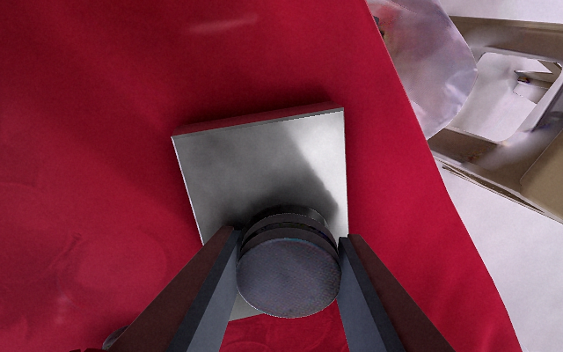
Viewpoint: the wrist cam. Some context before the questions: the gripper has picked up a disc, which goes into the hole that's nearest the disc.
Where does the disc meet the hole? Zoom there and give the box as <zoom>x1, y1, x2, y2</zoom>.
<zoom>210, 140, 380, 310</zoom>
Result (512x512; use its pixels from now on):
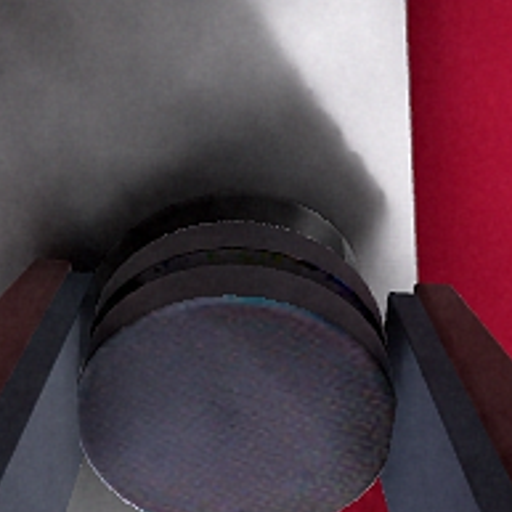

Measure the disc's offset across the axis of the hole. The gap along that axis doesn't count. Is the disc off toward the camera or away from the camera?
toward the camera

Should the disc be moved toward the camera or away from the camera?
away from the camera

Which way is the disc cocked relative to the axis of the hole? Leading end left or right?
right

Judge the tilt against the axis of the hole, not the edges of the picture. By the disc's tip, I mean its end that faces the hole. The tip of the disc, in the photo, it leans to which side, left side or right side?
right

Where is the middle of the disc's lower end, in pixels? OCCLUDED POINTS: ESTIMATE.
[237, 341]

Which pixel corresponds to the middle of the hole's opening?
[225, 317]

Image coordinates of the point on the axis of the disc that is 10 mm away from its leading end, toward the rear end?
[235, 405]

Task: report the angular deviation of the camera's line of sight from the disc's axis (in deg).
41°

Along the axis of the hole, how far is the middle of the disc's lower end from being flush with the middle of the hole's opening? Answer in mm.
5.7 mm

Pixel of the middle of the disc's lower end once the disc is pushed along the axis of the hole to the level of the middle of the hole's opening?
[228, 311]
